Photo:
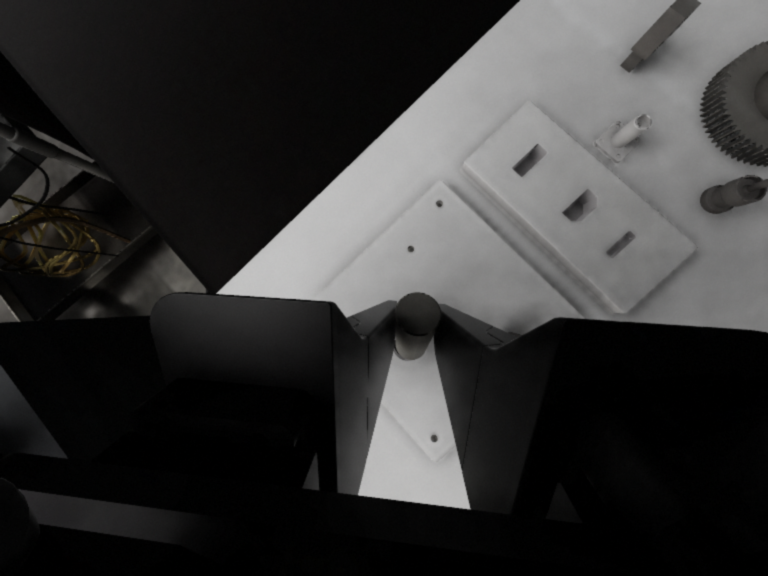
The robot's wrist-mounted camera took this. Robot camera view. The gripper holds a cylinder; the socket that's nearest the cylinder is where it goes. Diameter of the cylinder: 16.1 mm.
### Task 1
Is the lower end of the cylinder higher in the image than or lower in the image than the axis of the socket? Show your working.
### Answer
Leading end at (411, 344), socket at (408, 344)
Gap along the axis ≈ 6.9 mm
Pushed straight in, it lands at (410, 342)
Its miss has a component of 2.7 px toward the top of the picture
Scale that way ≈ 1.84 px/mm
Offset = 2.7 / 1.84 = 1.5 mm
Answer: higher

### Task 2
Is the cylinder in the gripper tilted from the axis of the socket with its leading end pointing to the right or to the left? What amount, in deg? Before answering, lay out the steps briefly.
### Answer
Leading end at (411, 344)
30 mm back along its center line: (414, 328)
If it were straight, that would be at (411, 356)
The difference has a component of 3.0 px to the right
At about 2.46 px/mm, that's 3.0 / 2.46 = 1.2 mm
Its tail end leans asin(1.2 / 30) = 2° that way, so its leading end points to the left
Answer: 2° left

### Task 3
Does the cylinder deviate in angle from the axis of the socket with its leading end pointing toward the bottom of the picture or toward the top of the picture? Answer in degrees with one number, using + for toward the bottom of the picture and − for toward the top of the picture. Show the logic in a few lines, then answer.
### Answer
Leading end at (411, 344)
30 mm back along its center line: (414, 328)
If it were straight, that would be at (411, 356)
The difference has a component of 27.1 px toward the top of the picture
At about 2.47 px/mm, that's 27.1 / 2.47 = 11.0 mm
Its tail end leans asin(11.0 / 30) = 22° that way, so its leading end points toward the bottom of the picture
Answer: 22
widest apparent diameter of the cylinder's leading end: 32 px
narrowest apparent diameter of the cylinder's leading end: 30 px
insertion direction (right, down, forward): [0.09, 0.06, 0.99]
